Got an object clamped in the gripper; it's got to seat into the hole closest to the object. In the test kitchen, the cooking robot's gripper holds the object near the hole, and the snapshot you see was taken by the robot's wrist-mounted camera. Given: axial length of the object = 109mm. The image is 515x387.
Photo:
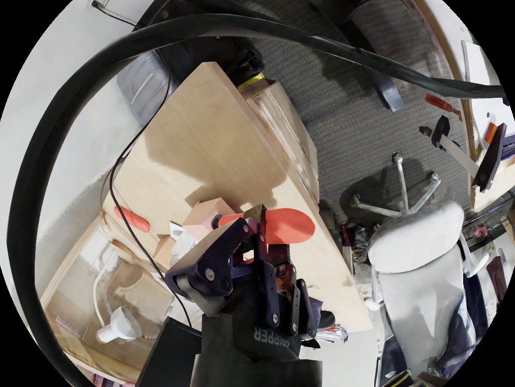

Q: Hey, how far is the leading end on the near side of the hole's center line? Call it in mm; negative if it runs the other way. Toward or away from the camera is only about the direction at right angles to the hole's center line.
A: 1.8
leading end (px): [231, 230]
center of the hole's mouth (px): [226, 230]
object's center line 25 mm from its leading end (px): [244, 229]
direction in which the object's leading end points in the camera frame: [-0.70, 0.17, 0.69]
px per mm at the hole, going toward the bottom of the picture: 0.8
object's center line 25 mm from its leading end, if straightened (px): [244, 229]
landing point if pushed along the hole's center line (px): [225, 230]
